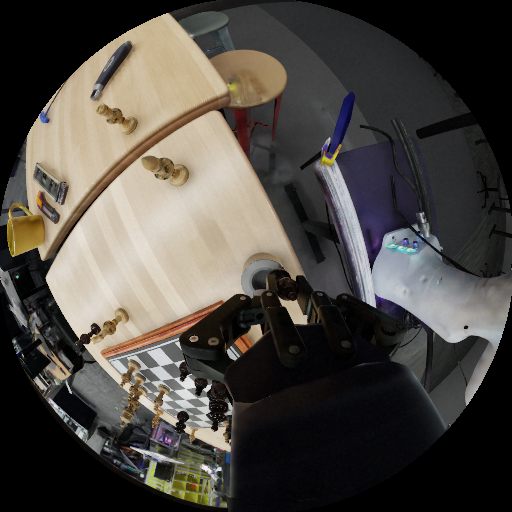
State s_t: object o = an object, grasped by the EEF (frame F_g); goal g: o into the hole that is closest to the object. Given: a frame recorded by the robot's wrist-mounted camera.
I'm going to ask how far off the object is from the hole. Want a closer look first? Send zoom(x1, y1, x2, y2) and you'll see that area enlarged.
zoom(230, 250, 330, 350)
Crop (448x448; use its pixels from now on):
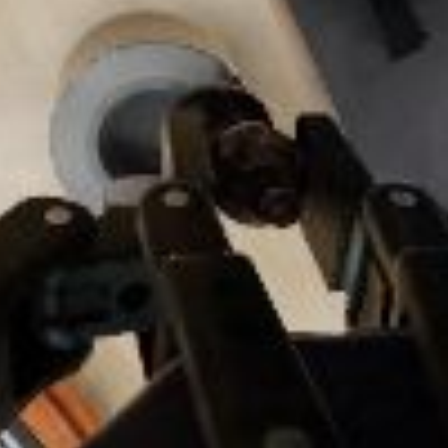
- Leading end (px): x=214, y=136
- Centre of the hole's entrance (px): x=154, y=144
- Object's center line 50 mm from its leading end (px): x=261, y=184
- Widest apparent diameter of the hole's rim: 117 px
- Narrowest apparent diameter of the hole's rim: 106 px
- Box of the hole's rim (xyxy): [96, 89, 212, 196]
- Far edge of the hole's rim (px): x=169, y=194
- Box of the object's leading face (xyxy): [159, 82, 267, 189]
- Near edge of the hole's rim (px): x=139, y=90
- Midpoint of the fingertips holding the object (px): x=244, y=151
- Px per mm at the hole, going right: 3.8
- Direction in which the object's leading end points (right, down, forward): [-0.06, -0.05, 1.00]

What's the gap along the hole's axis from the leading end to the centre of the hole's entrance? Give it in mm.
Hard to tell from this far: roughly 3 to 25 mm. A closer look would settle it.
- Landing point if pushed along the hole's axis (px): x=211, y=127
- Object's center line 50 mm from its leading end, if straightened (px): x=249, y=231

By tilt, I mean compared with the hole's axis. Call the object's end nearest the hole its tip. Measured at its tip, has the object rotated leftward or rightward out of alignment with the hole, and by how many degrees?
Leftward, 5°

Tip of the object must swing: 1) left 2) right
2

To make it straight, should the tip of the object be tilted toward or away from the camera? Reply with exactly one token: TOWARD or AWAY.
TOWARD

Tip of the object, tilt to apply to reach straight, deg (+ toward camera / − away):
10°
